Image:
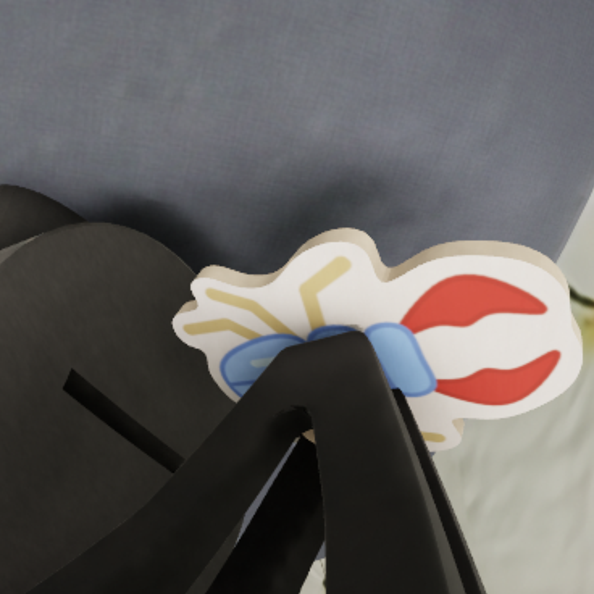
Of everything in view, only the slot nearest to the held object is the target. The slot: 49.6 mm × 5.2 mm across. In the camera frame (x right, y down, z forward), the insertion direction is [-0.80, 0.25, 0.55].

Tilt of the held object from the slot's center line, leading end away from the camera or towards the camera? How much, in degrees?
9° away

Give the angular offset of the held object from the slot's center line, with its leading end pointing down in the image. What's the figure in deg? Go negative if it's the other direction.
0

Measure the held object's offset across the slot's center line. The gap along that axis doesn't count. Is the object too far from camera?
No

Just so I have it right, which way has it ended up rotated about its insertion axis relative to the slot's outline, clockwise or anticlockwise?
Clockwise

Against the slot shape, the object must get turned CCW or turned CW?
CCW

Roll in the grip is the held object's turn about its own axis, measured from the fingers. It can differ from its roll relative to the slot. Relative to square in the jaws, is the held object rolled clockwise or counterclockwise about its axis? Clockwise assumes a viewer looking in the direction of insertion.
Clockwise
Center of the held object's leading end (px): (220, 379)
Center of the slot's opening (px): (140, 437)
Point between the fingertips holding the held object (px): (344, 369)
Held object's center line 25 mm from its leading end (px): (328, 366)
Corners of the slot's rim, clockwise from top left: (72, 367), (201, 471), (196, 489), (62, 389)
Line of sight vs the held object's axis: 47°
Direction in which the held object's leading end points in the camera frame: [-0.69, 0.28, 0.67]
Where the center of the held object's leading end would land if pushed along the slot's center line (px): (129, 388)
